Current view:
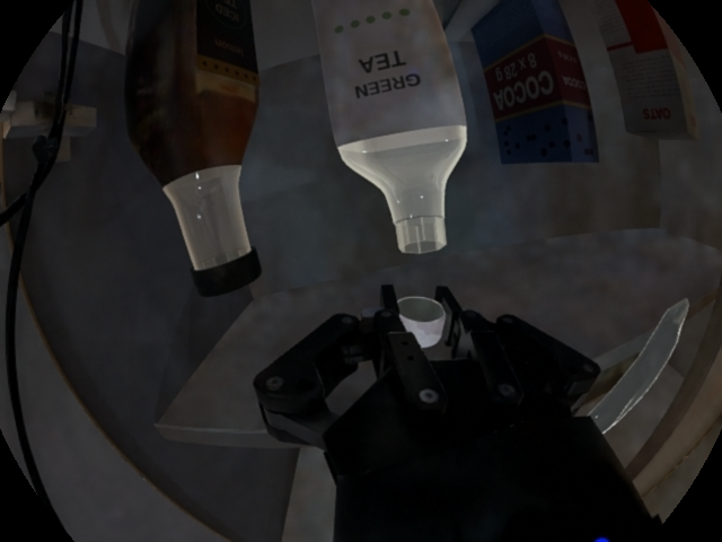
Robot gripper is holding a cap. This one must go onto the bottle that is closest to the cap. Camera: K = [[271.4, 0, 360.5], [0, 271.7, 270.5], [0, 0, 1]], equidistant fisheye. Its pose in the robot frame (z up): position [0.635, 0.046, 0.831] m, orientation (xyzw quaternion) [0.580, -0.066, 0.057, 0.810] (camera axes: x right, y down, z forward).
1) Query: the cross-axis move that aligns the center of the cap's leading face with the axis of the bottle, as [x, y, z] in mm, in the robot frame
[4.7, 0.9, 0.0]

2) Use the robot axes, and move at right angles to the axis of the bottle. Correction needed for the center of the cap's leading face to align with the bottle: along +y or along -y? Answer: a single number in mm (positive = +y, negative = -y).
0.9

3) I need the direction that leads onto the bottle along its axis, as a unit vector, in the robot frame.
[0.00, 0.00, -1.00]

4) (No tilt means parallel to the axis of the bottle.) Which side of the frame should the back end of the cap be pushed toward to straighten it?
Right

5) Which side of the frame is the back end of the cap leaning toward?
Left

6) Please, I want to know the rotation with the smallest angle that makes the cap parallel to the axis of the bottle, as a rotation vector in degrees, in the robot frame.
[-3, 11, 0]

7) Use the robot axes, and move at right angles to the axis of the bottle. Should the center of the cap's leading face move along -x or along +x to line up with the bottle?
+x

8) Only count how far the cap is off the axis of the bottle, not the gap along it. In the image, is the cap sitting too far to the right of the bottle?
No

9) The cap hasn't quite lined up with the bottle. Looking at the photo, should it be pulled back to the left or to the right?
It should be pulled back to the right.

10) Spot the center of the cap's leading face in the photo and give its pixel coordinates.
[419, 308]

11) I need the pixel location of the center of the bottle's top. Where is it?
[422, 246]

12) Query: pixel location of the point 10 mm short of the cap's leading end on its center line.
[417, 323]

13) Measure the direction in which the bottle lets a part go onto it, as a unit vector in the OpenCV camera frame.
[-0.17, -0.93, -0.32]

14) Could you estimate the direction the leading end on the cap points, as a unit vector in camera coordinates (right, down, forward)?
[0.03, -0.93, -0.38]

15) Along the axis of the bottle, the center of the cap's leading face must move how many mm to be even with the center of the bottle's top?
35.9 mm

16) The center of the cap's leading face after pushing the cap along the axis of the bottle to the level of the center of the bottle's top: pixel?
[413, 247]

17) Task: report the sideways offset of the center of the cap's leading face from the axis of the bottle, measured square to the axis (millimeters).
4.8
